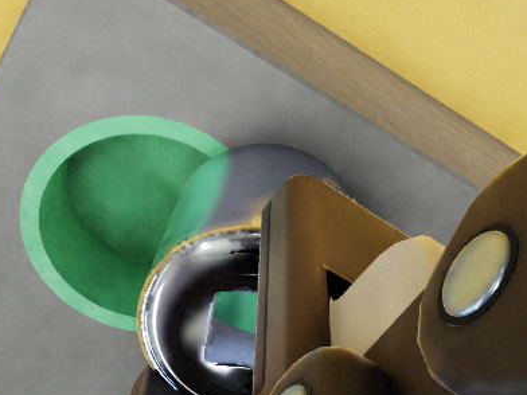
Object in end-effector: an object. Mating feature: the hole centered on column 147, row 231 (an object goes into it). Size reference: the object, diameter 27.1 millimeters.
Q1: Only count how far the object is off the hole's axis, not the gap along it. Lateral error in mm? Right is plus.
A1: 17.2 mm
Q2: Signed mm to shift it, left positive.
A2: 17.2 mm
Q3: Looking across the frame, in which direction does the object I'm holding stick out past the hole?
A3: To the right.
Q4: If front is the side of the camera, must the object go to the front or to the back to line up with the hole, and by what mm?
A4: To the back, 4.8 mm.
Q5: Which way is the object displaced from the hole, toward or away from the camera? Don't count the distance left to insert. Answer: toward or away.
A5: toward
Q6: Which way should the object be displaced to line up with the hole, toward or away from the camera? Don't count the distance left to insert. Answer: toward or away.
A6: away
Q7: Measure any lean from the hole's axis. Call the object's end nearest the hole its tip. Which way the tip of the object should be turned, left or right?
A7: It should be turned to the left.
